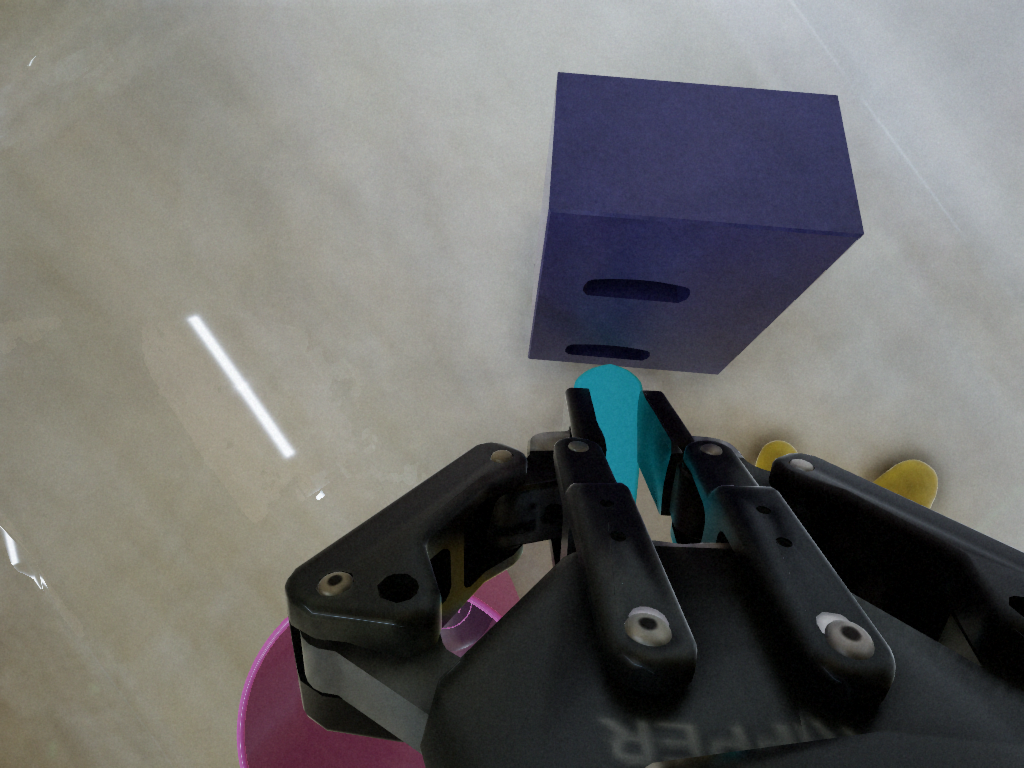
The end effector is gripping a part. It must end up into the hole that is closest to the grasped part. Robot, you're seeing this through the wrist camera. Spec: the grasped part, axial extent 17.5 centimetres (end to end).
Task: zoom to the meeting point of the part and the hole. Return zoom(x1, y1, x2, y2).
zoom(520, 330, 700, 510)
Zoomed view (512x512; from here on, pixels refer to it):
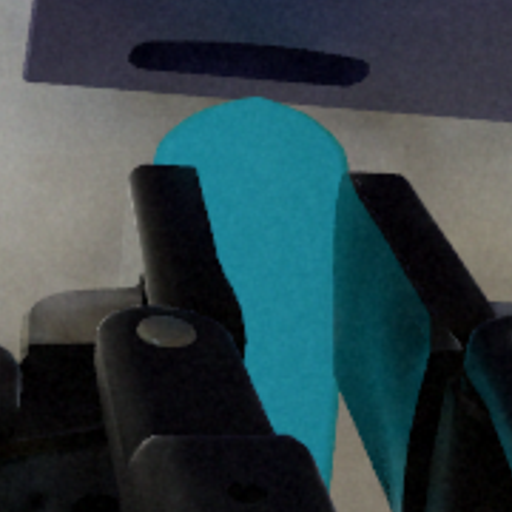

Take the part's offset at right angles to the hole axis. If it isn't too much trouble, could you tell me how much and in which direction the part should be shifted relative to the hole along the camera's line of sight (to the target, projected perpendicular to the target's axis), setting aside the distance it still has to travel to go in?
3.8 mm toward the camera

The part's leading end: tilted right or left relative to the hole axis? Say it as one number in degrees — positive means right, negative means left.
-0.3

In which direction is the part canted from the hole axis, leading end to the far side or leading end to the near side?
near side
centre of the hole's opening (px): (249, 61)
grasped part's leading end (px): (252, 100)
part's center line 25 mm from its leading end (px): (250, 320)
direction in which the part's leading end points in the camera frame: [0.04, -0.99, 0.15]
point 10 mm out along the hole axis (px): (248, 144)
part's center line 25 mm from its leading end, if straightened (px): (249, 312)
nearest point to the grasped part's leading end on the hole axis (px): (249, 86)
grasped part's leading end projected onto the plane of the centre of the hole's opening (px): (252, 75)
